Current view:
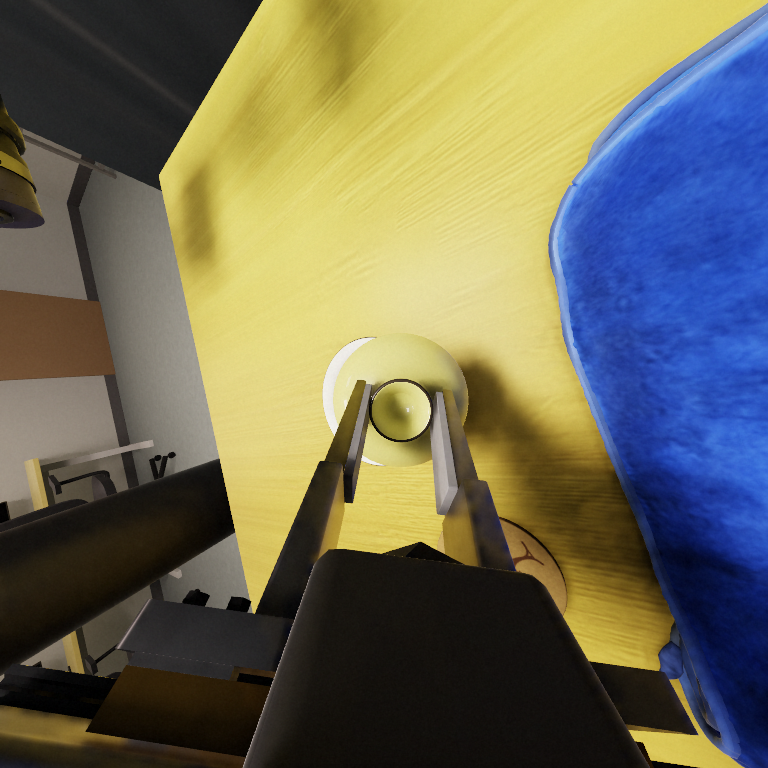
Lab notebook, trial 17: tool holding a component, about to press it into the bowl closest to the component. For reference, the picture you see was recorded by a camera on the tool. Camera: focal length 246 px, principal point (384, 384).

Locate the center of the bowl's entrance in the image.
(370, 402)
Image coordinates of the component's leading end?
(399, 401)
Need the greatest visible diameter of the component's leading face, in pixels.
134
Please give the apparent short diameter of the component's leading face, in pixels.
132
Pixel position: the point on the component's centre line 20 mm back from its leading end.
(400, 406)
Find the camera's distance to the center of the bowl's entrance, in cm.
17.3 cm
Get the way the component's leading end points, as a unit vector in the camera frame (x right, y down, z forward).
[0.05, -0.07, 1.00]
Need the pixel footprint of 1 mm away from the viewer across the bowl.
1.2
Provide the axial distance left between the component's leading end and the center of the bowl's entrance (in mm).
19
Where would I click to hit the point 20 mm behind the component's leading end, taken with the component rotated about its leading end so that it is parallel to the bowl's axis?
(381, 407)
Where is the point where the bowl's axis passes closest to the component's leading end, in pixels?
(354, 408)
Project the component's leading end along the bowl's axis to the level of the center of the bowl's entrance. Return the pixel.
(413, 396)
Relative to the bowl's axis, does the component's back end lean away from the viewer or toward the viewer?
toward
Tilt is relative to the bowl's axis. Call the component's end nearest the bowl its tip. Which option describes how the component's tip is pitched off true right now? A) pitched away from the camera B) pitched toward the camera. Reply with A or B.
A
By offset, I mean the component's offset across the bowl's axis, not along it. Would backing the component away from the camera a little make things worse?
No
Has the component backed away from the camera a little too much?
No
